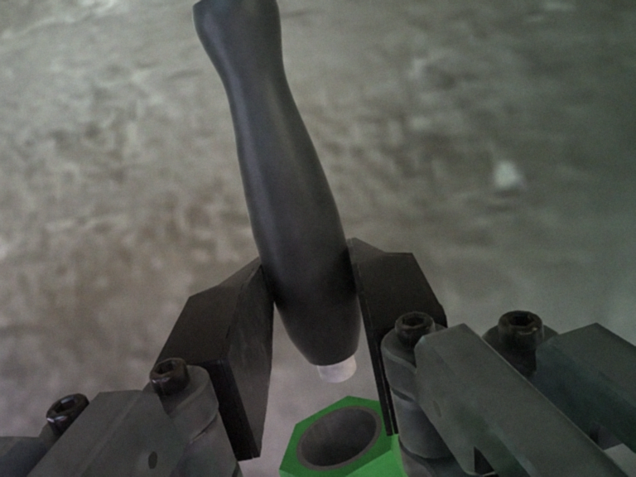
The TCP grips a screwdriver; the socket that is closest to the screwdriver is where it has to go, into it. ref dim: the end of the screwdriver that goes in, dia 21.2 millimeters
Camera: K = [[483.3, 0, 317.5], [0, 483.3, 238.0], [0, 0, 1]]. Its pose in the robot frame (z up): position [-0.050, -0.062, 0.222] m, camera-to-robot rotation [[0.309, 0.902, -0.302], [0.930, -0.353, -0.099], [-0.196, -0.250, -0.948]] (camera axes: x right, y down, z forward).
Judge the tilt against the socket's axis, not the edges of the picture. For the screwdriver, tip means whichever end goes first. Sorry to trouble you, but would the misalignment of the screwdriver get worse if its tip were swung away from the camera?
Yes
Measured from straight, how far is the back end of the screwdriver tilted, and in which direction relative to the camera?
6.5°, toward the camera
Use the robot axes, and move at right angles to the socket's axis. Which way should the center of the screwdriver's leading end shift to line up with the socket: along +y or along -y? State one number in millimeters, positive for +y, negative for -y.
-7
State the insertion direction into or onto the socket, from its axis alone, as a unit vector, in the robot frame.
[0.86, 0.00, -0.51]
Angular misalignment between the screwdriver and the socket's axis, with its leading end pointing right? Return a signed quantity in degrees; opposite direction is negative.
-5.8
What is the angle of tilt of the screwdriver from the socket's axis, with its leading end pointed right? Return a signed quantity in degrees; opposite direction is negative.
-5.8
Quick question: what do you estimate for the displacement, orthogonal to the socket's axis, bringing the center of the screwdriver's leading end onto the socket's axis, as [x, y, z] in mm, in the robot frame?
[0.6, -6.8, 1.1]
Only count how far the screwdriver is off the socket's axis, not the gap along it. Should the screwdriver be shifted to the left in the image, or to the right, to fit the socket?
It should be shifted to the left.
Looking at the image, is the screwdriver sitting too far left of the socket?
No
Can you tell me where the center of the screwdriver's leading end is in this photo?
[338, 372]
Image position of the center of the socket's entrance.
[338, 435]
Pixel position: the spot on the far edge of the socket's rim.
[330, 414]
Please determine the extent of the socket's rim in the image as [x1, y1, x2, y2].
[301, 409, 376, 466]
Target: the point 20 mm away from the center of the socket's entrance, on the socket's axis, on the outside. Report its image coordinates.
[312, 375]
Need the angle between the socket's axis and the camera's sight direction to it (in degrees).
56.0
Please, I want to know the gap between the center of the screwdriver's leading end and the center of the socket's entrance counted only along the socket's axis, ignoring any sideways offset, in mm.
18
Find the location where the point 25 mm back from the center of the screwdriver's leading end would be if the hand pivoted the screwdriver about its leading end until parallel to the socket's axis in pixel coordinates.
[304, 292]
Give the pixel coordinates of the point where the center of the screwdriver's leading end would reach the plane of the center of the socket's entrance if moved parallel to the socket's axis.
[361, 425]
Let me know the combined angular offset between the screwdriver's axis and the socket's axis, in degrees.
8.7
